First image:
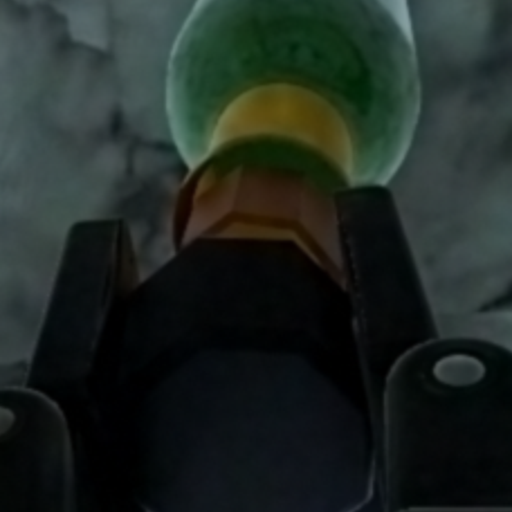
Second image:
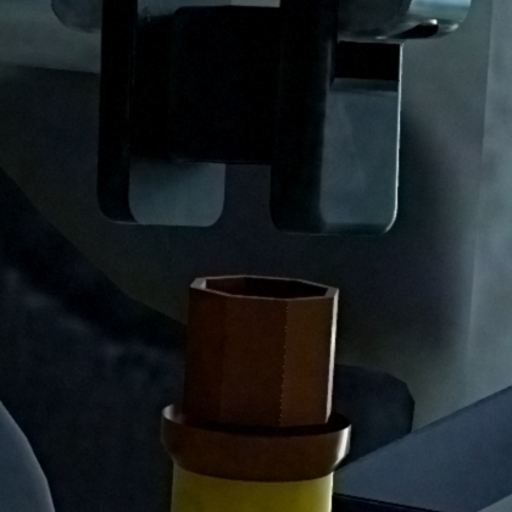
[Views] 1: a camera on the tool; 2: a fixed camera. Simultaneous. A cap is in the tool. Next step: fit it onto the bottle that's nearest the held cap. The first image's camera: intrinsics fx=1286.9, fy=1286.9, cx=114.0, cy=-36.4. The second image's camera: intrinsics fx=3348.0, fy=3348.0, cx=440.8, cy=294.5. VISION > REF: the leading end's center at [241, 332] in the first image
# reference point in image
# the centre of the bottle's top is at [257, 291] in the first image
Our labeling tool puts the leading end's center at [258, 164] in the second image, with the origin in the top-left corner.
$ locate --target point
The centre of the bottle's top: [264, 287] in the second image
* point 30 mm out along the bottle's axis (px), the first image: [235, 416]
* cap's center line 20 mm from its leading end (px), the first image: [245, 442]
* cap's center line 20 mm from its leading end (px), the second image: [264, 21]
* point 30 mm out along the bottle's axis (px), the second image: [277, 77]
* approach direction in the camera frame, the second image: [-0.07, 0.99, 0.15]
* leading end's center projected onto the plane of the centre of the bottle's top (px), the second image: [250, 289]
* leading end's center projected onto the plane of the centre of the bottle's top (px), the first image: [253, 267]

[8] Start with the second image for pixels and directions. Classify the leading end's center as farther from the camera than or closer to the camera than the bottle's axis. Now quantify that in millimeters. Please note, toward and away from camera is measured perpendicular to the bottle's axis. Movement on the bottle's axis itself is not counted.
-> closer, 2.6 mm

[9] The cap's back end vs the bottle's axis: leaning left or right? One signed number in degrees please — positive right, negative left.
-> -1

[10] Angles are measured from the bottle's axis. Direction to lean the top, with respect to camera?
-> Toward the camera.

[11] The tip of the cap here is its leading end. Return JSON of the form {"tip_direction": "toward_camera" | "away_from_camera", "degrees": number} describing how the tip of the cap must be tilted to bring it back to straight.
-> {"tip_direction": "away_from_camera", "degrees": 7}
